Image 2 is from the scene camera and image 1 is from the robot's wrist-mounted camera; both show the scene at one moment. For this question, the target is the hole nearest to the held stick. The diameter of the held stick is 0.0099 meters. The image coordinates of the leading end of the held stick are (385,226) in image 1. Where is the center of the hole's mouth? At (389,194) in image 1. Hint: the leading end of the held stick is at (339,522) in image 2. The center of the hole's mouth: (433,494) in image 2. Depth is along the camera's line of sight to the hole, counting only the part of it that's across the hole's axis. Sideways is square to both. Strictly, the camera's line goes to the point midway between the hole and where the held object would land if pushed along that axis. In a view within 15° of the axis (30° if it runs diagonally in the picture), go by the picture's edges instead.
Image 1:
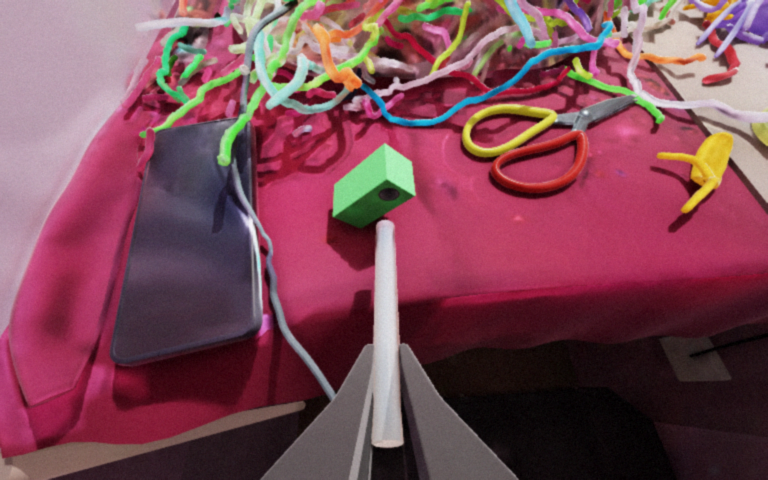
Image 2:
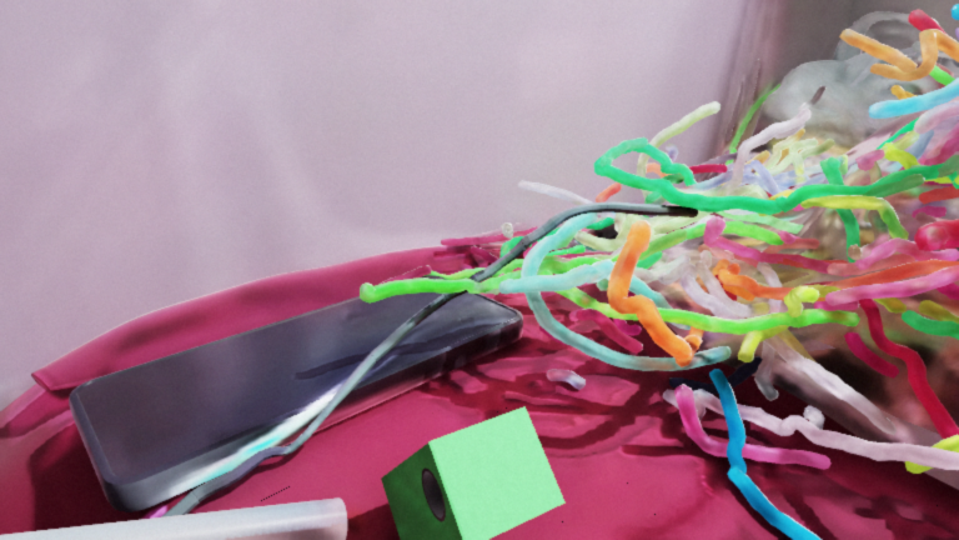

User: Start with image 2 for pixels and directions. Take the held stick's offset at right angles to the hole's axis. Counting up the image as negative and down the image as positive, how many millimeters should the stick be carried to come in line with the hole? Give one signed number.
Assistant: +2.1 mm
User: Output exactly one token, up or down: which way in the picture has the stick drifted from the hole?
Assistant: up
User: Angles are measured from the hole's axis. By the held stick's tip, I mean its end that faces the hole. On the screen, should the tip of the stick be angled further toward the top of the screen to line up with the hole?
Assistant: Yes
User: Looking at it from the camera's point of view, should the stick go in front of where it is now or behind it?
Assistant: front
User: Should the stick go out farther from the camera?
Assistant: No
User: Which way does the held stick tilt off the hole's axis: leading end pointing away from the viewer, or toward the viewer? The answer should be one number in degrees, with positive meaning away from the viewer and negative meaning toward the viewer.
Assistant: 10.7
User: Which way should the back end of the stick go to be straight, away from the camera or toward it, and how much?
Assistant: Away from the camera, 10.7 degrees.
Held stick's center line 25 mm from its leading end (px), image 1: (385,261)
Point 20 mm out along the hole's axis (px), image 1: (390,224)
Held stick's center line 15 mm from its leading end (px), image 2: (268,531)
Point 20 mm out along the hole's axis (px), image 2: (349,529)
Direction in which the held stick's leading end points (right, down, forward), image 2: [0.84, 0.10, 0.53]
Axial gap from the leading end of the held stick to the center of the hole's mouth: 2.13 cm
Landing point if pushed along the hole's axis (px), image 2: (427,486)
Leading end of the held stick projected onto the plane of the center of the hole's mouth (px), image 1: (383,194)
